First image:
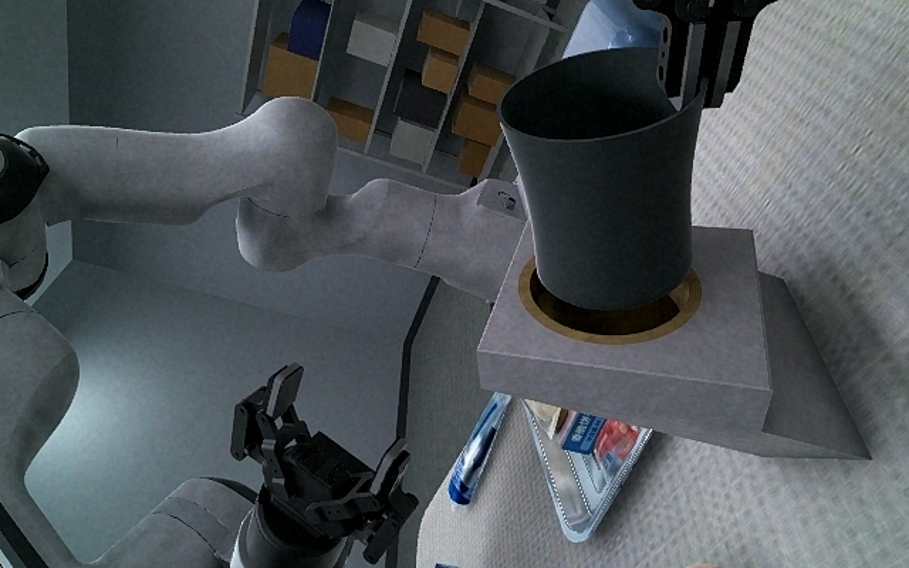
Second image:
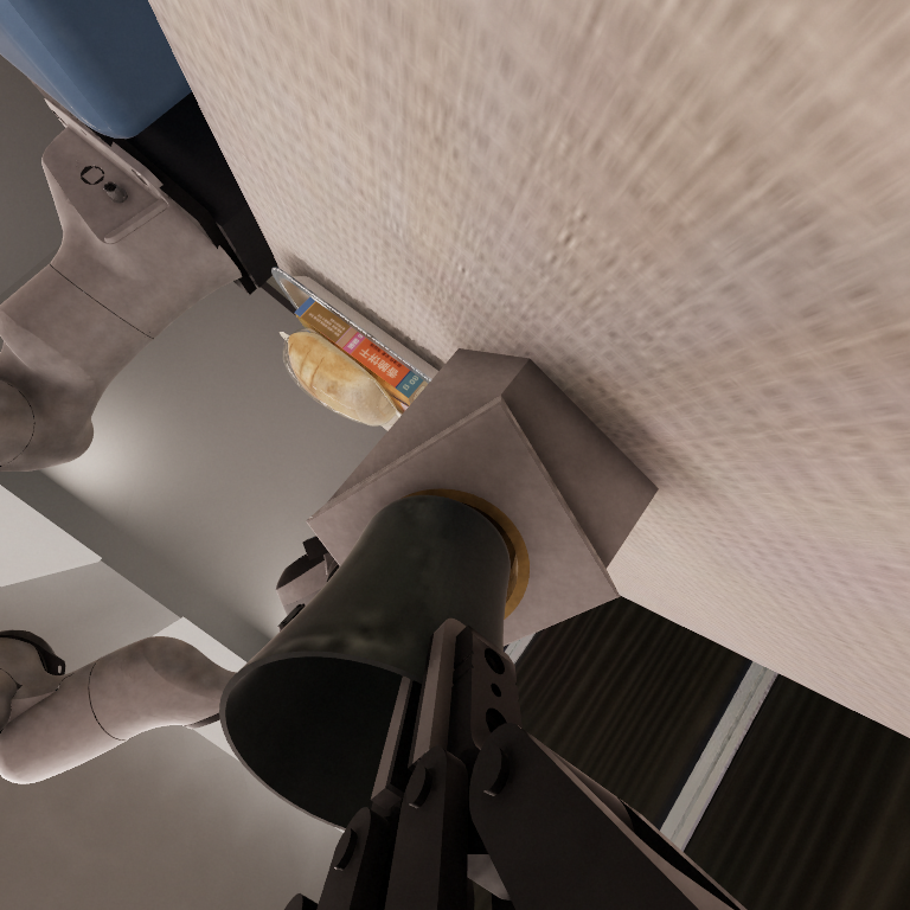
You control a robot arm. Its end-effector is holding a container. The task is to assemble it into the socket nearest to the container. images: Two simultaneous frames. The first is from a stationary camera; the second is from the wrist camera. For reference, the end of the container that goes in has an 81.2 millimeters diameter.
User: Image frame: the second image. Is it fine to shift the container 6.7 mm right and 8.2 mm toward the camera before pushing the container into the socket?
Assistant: No. That move goes the wrong way. Swing the container's tail end 8° toward the camera, pivoting on its leading end. Move the container 6.7 mm right and 8.2 mm away from the camera. Then push it straight in.
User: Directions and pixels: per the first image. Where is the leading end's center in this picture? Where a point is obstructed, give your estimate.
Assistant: (612, 260)
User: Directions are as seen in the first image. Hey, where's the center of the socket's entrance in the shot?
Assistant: (606, 283)
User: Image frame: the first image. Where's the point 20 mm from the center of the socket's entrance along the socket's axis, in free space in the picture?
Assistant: (608, 252)
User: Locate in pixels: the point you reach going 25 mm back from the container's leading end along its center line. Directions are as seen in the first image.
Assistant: (609, 222)
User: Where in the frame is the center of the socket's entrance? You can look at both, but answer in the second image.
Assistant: (444, 566)
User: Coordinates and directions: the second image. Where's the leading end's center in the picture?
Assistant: (434, 559)
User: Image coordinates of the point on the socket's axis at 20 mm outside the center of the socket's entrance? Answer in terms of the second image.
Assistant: (439, 588)
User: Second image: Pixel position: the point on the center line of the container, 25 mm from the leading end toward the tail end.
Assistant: (423, 593)
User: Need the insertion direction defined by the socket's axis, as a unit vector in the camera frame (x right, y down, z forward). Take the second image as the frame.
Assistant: [0.11, -0.27, 0.96]
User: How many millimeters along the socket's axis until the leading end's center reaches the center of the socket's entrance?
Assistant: 8.1 mm
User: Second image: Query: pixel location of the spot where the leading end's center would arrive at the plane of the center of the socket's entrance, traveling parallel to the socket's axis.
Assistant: (436, 551)
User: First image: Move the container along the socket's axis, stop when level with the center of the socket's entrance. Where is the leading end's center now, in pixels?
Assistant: (611, 272)
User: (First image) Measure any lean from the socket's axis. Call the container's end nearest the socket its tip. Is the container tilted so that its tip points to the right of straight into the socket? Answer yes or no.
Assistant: yes
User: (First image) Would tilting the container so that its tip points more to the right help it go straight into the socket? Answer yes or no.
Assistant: no
